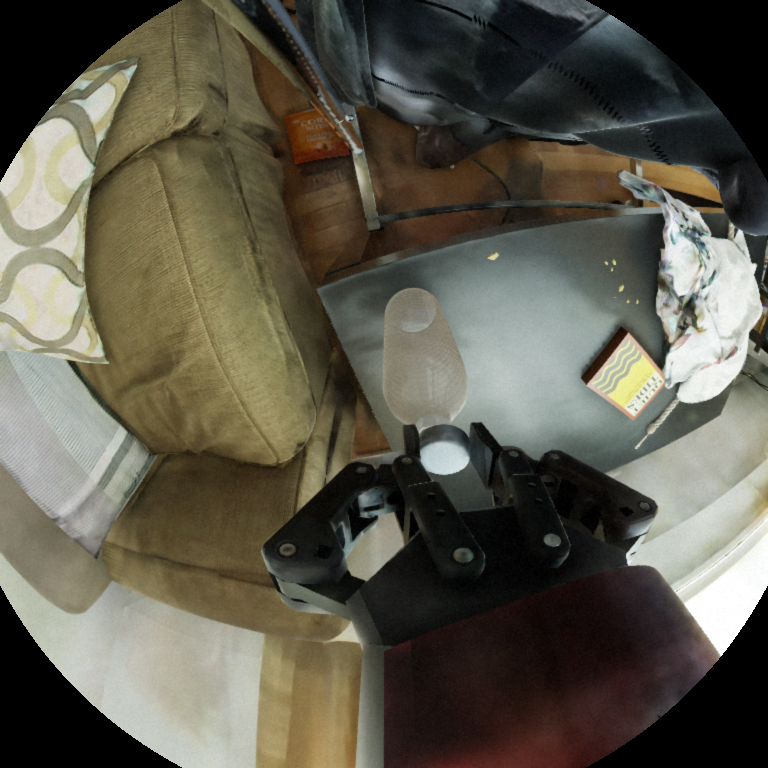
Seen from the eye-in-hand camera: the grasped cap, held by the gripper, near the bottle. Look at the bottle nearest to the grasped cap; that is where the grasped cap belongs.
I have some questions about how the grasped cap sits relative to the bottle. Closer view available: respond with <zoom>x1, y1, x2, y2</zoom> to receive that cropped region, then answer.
<zoom>380, 380, 480, 480</zoom>
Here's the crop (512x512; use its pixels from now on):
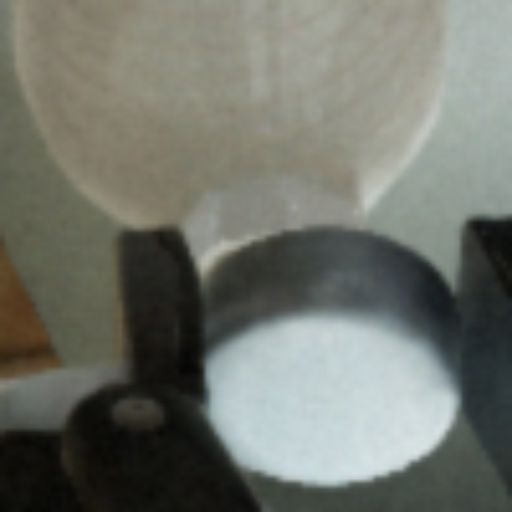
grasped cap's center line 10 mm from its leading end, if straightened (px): [339, 386]
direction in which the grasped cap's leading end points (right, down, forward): [0.20, -0.57, 0.79]
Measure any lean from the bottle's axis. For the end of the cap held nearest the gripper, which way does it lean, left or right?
left
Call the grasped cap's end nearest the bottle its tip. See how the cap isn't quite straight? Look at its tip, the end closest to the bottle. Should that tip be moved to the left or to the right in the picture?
Left
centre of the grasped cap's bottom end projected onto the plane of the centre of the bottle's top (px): [321, 289]
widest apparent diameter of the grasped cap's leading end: 262 px
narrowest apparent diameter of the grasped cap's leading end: 181 px
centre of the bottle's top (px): [274, 303]
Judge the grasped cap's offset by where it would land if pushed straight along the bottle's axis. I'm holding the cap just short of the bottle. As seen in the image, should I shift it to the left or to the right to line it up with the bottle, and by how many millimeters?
To the left, 5.6 mm
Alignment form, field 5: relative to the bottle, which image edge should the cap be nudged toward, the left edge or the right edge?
Left edge
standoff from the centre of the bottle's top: 4.9 mm
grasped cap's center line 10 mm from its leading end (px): [321, 386]
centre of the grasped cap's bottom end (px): [327, 320]
